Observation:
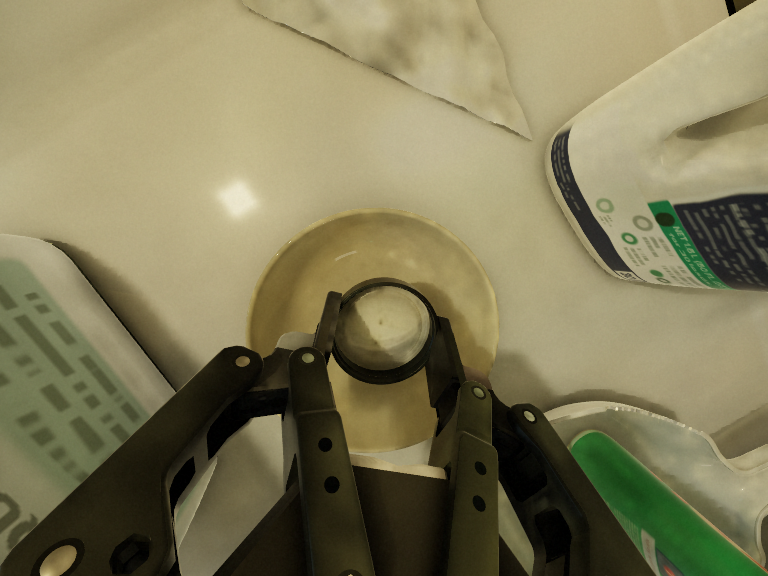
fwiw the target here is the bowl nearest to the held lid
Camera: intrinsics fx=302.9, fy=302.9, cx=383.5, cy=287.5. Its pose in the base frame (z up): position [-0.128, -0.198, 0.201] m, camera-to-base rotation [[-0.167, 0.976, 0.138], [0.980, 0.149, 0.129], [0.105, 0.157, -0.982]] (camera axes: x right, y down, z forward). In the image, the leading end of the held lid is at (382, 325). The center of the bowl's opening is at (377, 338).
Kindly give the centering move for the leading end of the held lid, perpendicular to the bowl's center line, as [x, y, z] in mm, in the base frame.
[13.4, 1.7, 0.0]

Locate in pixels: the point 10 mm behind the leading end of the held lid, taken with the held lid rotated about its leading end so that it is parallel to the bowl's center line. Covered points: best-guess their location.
(384, 331)

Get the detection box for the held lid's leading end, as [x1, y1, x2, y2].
[330, 276, 432, 371]

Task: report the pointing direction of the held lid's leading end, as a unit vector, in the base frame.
[-0.08, 0.00, -1.00]

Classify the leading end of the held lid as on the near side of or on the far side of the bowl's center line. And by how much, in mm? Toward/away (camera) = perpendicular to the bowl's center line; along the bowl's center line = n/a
13 mm to the near side

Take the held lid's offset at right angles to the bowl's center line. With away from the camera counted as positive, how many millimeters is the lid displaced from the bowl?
-13 mm

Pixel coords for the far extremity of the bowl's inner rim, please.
(409, 443)

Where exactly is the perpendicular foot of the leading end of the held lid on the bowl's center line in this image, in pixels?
(381, 351)

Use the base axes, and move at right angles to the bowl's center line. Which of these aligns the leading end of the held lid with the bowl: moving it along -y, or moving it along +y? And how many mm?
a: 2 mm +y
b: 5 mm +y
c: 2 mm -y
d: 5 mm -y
a

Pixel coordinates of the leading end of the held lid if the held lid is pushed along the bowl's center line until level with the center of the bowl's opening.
(378, 315)
